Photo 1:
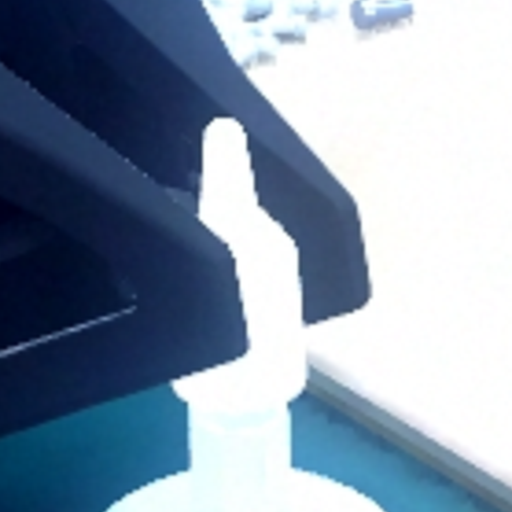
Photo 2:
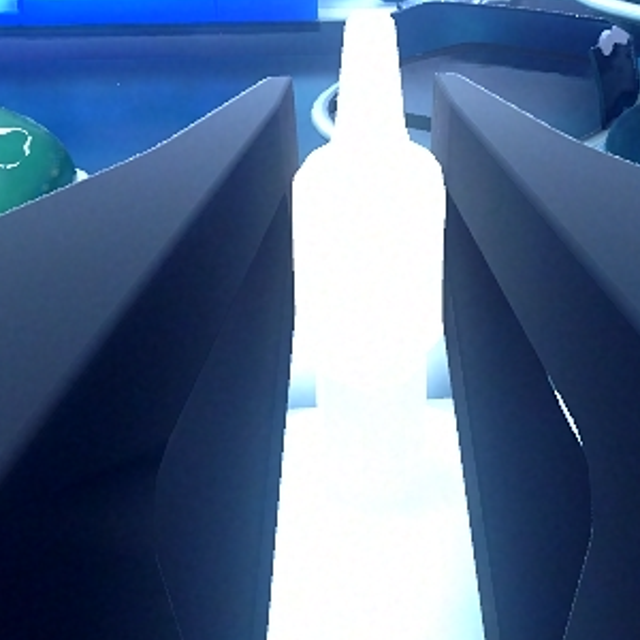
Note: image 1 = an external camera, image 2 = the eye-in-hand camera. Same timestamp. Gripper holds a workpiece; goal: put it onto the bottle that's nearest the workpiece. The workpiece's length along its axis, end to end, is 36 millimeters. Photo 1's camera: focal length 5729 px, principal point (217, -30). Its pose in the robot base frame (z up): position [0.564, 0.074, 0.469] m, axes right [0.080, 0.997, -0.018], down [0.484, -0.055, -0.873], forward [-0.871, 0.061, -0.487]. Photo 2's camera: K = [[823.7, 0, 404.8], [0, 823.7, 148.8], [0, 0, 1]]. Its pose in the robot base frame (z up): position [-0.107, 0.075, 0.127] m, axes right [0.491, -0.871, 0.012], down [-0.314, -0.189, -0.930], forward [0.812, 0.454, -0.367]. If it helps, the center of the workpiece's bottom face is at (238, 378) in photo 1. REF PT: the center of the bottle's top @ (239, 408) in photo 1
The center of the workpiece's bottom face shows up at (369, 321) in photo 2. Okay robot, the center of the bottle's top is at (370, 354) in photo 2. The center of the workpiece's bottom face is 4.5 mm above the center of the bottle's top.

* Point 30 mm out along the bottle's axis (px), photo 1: (235, 205)
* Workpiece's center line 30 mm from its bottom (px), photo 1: (233, 168)
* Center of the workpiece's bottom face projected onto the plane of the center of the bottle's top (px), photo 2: (370, 354)
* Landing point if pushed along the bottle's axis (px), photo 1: (239, 408)

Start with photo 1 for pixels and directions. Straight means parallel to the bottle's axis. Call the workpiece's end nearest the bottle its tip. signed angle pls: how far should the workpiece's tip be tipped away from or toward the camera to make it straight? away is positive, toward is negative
+2°

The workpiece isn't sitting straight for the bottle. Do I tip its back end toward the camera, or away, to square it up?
Toward

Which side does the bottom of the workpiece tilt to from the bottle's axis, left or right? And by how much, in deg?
0°

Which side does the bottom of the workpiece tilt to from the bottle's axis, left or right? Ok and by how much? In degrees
0°

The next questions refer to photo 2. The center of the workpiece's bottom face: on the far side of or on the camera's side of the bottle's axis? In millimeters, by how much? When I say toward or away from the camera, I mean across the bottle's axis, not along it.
0.0 mm

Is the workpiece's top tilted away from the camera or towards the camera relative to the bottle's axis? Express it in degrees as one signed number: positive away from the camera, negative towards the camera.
-2

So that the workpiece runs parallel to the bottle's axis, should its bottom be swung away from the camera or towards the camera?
Towards
